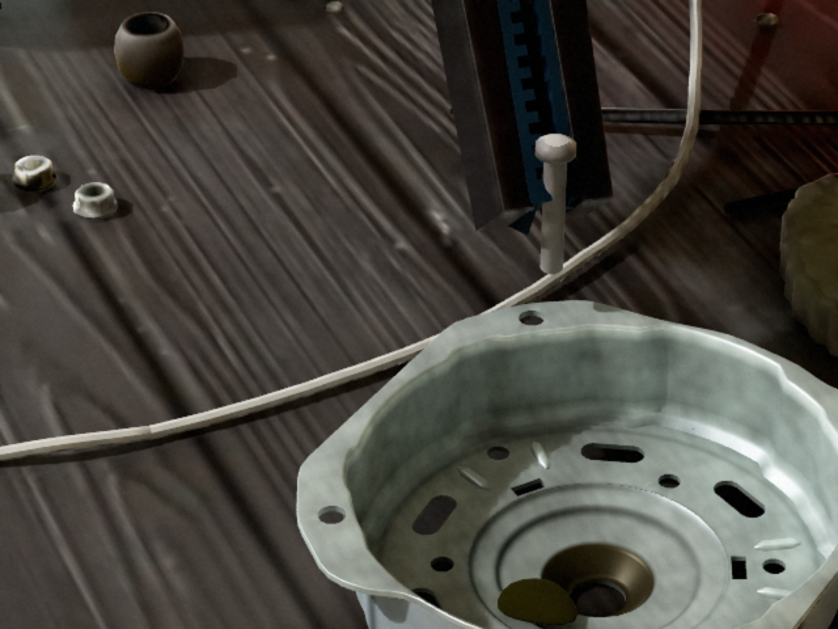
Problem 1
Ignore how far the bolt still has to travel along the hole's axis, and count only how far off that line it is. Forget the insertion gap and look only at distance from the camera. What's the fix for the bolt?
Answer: Move it toward the camera.

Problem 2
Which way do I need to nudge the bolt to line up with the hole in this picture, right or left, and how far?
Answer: Left, 3.4 mm
